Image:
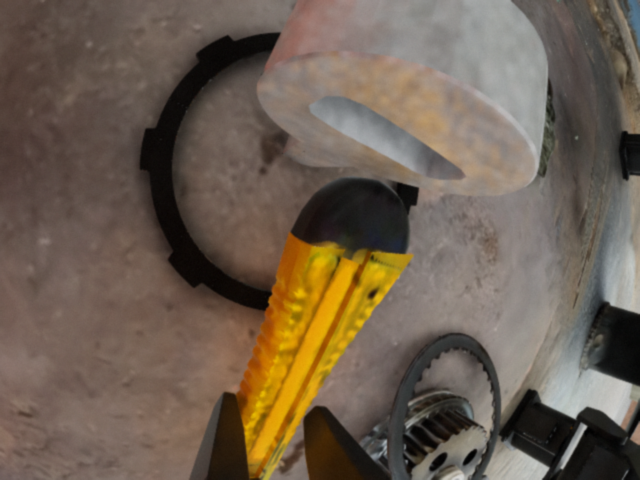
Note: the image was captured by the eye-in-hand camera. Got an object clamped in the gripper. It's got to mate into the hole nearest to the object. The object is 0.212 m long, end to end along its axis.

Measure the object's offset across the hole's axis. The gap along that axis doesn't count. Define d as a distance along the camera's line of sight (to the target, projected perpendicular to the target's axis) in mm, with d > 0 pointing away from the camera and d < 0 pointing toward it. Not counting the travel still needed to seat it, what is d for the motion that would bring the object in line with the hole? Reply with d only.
-25
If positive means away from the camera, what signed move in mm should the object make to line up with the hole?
-25 mm
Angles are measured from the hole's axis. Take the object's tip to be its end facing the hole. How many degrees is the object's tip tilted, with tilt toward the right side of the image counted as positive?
6°
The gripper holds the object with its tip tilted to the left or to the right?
The tip is tilted to the right.
